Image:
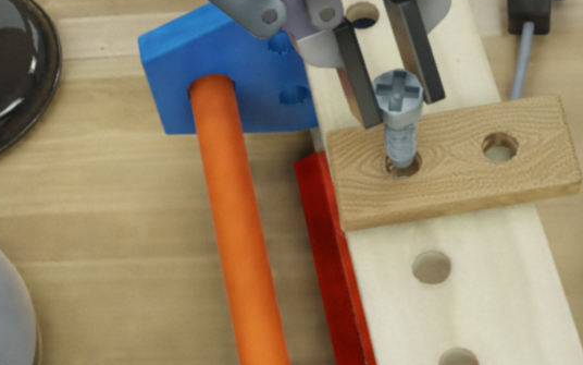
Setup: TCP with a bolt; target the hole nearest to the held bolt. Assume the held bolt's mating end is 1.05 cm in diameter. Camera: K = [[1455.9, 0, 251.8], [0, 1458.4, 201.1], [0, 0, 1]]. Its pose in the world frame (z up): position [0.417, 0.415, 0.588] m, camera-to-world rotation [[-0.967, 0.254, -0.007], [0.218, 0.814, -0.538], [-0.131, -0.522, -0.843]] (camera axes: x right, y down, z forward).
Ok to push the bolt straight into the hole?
No. Swing the bolt's top 7 degrees to the far side, pivoting on its leading end. Then push it straight in.
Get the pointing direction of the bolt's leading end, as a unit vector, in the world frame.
[-0.02, -0.13, -0.99]
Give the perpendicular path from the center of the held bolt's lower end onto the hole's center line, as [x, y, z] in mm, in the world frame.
[-0.2, 0.1, 0.0]
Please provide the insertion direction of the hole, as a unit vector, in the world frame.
[0.00, 0.00, -1.00]
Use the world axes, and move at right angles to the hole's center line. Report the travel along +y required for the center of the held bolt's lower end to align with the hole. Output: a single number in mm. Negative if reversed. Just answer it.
0.1
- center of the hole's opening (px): [402, 161]
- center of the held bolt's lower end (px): [402, 158]
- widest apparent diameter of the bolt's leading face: 23 px
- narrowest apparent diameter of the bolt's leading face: 20 px
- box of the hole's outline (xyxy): [384, 147, 420, 176]
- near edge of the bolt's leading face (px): [402, 168]
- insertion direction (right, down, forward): [0.13, 0.52, 0.84]
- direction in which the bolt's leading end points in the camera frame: [0.12, 0.41, 0.90]
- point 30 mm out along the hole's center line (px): [399, 115]
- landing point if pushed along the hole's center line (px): [402, 161]
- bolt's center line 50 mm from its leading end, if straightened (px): [395, 78]
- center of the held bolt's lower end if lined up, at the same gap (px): [402, 158]
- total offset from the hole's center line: 0.2 mm
